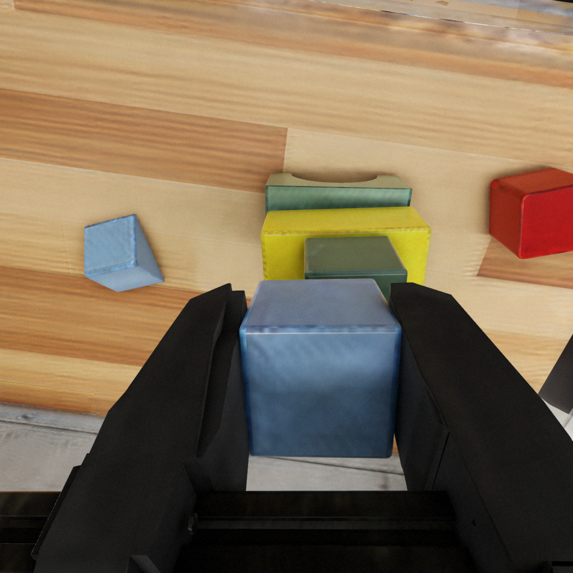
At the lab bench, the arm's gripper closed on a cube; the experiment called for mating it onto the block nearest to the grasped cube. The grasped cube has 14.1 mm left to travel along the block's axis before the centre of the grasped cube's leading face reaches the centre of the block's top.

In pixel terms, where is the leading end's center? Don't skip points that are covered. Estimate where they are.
(316, 330)
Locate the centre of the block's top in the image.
(354, 316)
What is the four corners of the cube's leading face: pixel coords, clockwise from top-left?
(258, 278), (374, 277), (370, 378), (263, 378)
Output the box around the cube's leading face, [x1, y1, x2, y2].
[258, 277, 374, 378]
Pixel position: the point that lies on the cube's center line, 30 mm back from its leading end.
(320, 397)
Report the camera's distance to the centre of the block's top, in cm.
11.5 cm
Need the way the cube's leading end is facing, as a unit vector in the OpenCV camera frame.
[0.05, -0.31, 0.95]
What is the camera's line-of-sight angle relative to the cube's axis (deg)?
24°
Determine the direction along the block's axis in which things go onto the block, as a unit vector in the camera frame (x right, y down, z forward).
[0.05, -0.46, 0.89]
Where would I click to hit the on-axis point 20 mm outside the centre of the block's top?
(363, 358)
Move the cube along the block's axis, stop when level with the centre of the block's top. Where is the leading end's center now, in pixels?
(315, 303)
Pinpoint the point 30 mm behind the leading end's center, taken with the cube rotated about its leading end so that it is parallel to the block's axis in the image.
(319, 417)
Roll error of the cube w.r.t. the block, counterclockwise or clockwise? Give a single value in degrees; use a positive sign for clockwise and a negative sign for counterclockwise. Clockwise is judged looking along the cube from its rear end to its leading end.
1
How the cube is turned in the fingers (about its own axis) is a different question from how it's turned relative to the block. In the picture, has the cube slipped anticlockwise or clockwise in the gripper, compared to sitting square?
clockwise
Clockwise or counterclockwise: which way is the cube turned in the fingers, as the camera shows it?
clockwise
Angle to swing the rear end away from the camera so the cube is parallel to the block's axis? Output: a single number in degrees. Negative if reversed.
9
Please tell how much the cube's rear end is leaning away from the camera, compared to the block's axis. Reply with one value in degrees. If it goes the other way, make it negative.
-9
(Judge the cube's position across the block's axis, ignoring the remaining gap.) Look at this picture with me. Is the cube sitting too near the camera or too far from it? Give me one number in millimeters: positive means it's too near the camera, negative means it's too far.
+5.8 mm
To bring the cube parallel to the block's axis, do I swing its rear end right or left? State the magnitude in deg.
left, 1°
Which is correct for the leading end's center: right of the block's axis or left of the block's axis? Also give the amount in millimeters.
left, 10.9 mm
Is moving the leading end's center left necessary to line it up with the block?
no
